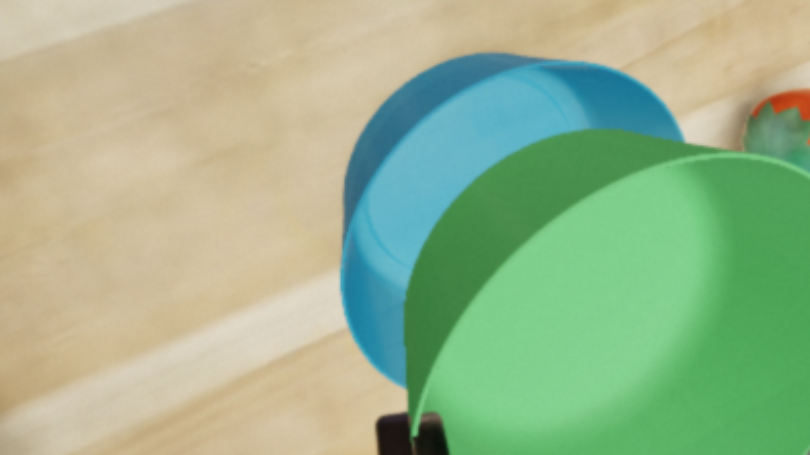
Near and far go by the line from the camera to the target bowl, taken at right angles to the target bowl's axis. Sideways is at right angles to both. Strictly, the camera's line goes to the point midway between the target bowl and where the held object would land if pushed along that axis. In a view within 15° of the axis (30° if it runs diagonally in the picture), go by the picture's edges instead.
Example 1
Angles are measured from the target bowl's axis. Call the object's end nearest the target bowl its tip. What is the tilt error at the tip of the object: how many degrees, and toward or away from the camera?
3° away from the camera
